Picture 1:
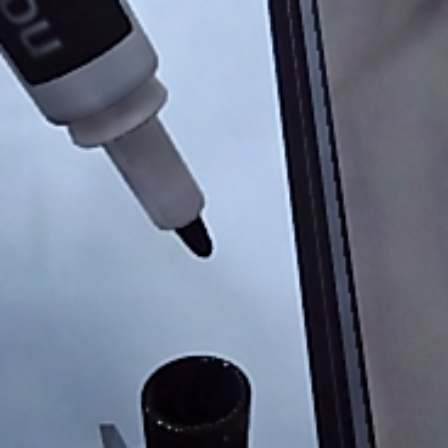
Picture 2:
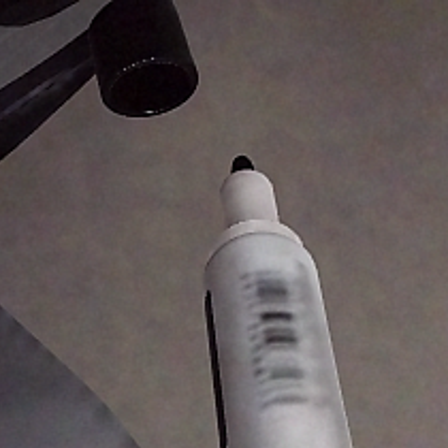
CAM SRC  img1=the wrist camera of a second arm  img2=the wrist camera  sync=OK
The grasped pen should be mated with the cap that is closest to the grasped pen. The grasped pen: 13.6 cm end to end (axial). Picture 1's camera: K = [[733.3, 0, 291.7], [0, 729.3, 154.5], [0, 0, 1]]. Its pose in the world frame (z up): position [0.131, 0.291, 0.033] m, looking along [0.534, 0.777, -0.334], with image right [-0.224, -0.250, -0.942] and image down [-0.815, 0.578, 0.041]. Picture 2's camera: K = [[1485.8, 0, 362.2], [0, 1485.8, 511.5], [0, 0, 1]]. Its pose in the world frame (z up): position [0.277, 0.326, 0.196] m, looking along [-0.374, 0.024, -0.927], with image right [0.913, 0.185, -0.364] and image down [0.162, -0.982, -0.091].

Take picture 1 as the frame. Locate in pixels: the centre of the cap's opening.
[196, 390]

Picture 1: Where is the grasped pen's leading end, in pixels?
[207, 255]

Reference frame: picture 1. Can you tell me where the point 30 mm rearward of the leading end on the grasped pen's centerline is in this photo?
[88, 65]

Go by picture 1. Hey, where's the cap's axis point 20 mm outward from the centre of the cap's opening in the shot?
[195, 261]

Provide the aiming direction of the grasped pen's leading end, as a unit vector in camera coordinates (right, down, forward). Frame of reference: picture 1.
[0.40, 0.80, 0.45]

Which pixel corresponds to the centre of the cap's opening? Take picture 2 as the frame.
[150, 89]

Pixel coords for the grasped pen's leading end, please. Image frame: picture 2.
[241, 159]

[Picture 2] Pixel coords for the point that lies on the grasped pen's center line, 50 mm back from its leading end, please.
[278, 399]

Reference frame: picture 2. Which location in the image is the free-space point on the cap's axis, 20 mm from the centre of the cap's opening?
[185, 210]

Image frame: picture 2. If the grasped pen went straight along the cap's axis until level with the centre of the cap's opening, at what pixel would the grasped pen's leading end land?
[215, 72]

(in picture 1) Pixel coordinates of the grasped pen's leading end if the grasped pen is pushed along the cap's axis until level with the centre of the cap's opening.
[208, 342]

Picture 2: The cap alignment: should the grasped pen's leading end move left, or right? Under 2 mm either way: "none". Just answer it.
left

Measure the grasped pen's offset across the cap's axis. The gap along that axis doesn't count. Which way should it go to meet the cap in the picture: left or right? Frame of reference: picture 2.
Left

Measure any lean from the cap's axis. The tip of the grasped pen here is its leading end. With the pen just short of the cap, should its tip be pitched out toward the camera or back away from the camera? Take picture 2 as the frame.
Out toward the camera

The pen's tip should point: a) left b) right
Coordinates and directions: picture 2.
a

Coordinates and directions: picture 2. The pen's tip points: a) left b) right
b

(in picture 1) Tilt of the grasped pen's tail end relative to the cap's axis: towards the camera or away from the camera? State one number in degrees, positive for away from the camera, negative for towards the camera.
-1

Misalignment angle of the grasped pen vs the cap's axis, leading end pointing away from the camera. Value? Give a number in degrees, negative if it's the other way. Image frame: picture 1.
1
